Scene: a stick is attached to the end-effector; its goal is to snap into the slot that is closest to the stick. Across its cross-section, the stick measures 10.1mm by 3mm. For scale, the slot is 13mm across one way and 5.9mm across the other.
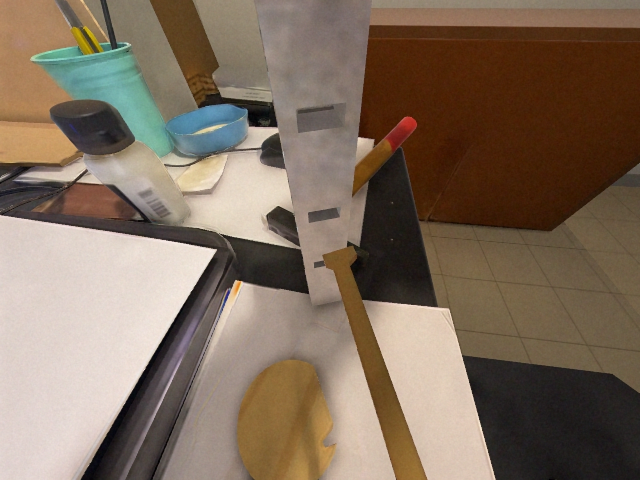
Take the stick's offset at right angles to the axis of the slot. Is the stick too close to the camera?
Yes.
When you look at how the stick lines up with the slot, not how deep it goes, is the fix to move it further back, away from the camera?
Yes
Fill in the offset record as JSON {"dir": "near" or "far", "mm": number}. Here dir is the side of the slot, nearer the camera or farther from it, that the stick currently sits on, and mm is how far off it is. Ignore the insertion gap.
{"dir": "near", "mm": 4.4}
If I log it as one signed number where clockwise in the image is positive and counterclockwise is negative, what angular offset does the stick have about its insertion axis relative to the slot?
-9°
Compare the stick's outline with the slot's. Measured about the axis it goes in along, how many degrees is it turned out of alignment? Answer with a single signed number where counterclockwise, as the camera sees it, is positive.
+9 degrees
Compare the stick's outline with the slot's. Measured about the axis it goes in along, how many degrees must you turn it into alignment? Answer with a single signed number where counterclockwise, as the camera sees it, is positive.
-9 degrees
